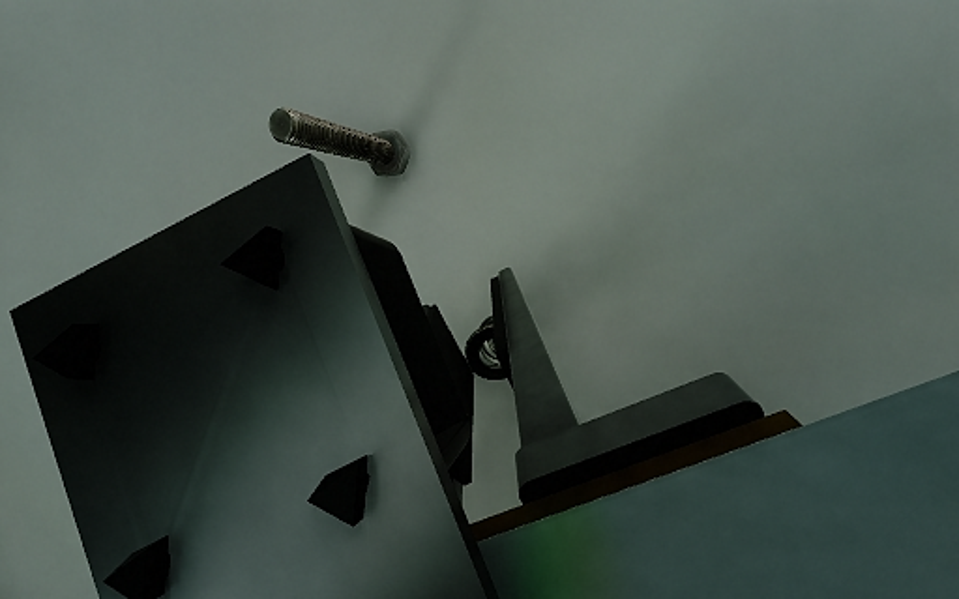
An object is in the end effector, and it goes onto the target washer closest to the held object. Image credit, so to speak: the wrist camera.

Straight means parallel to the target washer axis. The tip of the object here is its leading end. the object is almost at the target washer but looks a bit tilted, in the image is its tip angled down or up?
its tip is angled up.
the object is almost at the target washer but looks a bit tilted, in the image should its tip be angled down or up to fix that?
its tip should be angled down.
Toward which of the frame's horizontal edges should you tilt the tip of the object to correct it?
Toward the bottom edge
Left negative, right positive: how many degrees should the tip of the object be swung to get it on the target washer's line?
19°
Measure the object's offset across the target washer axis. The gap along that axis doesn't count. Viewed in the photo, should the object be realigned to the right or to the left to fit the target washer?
Left
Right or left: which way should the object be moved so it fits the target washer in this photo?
left
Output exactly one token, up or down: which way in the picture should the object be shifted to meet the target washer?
down
